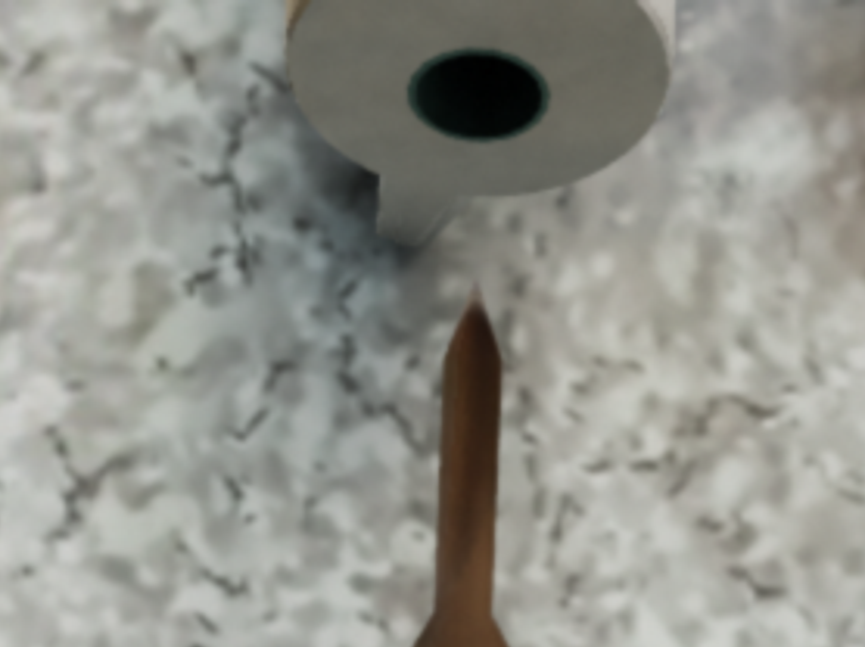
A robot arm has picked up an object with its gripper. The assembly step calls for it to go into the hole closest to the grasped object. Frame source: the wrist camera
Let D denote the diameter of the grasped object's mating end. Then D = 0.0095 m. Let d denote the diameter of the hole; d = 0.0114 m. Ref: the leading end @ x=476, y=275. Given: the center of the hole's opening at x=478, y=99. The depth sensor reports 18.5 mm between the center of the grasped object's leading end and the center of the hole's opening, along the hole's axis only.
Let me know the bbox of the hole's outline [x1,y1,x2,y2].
[415, 54, 541, 137]
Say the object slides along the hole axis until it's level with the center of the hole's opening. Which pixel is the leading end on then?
x=482, y=52
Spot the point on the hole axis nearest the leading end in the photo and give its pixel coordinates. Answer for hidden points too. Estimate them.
x=472, y=303
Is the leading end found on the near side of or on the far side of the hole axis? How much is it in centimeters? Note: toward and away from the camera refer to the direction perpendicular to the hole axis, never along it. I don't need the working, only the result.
0.6 cm to the near side
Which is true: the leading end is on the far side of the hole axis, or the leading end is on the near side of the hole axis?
near side
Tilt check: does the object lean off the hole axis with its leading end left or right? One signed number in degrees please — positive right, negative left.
+1
